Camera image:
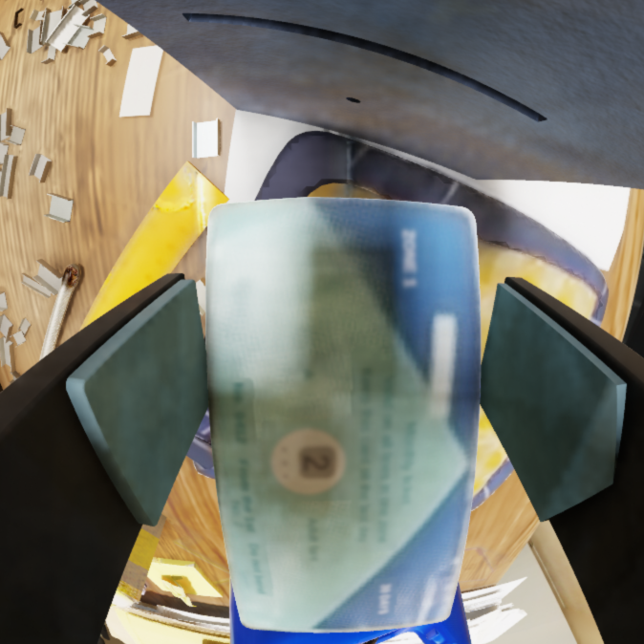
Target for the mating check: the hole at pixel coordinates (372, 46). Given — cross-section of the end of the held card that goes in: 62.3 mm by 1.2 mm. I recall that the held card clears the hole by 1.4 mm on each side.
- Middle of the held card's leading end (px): [343, 197]
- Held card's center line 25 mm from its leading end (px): [344, 309]
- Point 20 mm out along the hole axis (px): [337, 157]
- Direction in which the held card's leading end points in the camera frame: [0.00, -1.00, 0.02]
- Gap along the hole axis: 26.0 mm
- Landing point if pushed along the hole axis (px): [375, 91]
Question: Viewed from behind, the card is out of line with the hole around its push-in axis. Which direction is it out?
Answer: Counterclockwise
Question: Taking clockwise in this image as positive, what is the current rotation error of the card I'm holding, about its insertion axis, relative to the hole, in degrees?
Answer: -3°
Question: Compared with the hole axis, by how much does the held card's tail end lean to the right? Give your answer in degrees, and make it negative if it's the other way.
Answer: +15
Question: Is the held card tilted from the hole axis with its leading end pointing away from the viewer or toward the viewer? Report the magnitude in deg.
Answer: 22° away
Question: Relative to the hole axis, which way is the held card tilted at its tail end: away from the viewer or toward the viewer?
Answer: Toward
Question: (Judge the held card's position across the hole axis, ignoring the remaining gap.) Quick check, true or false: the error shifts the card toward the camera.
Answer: False
